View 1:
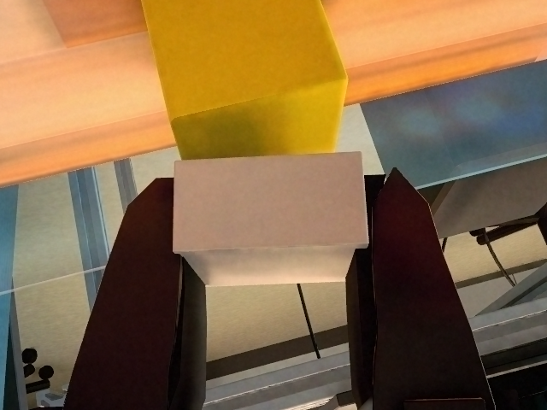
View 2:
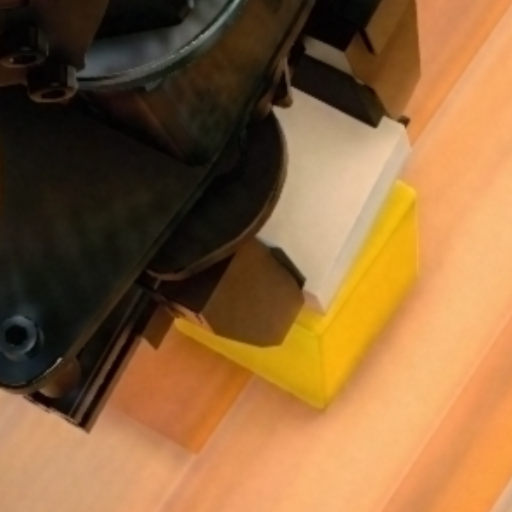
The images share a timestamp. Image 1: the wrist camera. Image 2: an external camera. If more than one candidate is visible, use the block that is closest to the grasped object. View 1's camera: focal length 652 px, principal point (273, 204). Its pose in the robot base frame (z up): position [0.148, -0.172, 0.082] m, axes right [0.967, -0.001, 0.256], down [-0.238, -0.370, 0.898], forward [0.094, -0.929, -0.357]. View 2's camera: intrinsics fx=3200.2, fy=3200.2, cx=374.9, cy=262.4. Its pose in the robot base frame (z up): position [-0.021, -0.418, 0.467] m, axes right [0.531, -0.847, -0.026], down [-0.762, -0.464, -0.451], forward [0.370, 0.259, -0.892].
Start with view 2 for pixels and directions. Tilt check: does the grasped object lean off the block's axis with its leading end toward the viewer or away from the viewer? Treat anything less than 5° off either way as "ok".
Away

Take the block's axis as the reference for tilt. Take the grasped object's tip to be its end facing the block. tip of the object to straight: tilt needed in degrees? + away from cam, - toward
-13°

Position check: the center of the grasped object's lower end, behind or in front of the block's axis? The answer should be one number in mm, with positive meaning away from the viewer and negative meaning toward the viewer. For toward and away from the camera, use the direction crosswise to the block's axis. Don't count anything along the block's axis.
-0.3

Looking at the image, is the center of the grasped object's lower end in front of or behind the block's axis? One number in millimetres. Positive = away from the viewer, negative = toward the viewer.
-0.3

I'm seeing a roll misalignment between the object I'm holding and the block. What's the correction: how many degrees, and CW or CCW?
4° CW

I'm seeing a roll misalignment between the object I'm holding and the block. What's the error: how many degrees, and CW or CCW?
4° CCW

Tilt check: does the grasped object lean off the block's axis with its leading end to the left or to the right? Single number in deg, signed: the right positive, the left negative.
5

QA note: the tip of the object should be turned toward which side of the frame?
Left
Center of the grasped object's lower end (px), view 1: (273, 186)
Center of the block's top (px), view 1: (263, 142)
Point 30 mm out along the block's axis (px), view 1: (309, 303)
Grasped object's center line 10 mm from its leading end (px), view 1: (275, 242)
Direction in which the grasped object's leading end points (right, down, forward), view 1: [-0.03, -0.95, 0.30]
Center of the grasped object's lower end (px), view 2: (284, 193)
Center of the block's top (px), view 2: (288, 217)
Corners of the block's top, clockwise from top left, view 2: (260, 103), (420, 188), (318, 337), (155, 247)
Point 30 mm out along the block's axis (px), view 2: (278, 122)
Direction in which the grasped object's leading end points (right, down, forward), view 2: [0.08, 0.23, 0.97]
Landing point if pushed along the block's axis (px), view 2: (287, 219)
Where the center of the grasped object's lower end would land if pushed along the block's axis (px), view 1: (261, 143)

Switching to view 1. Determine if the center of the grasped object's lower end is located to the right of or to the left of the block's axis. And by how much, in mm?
0.4 mm left

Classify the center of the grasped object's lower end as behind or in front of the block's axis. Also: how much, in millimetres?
0.0 mm
